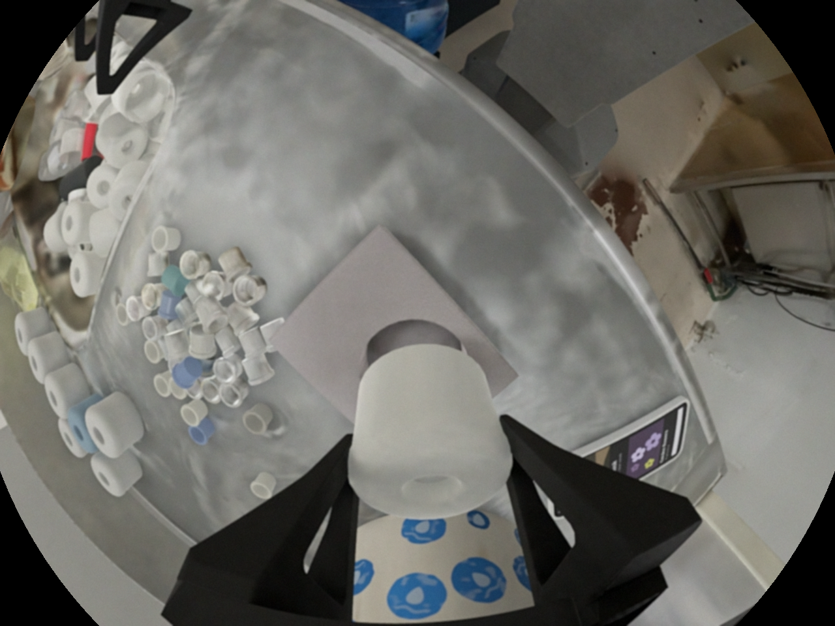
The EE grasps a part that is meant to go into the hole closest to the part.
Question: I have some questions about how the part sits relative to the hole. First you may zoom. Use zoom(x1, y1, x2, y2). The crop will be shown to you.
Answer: zoom(270, 240, 560, 530)
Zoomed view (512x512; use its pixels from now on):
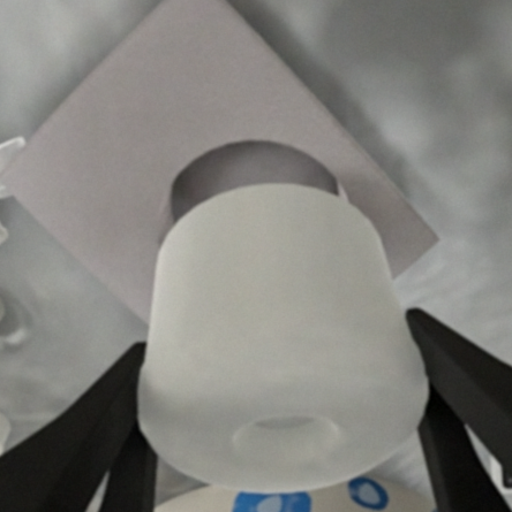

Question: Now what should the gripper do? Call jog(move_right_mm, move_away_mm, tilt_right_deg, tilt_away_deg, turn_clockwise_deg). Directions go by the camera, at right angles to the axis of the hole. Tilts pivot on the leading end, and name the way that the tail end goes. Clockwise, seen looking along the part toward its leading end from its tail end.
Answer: jog(-4.1, 0.2, -1, -15, 0)
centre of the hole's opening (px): [255, 236]
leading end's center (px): [271, 278]
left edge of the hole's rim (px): [157, 238]
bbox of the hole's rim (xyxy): [157, 139, 353, 320]
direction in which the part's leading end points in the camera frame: [-0.04, -0.45, 0.89]

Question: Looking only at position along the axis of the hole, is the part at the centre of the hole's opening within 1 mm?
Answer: no
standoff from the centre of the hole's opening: 28.7 mm
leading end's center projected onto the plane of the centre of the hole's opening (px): [268, 234]
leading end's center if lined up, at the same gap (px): [255, 280]
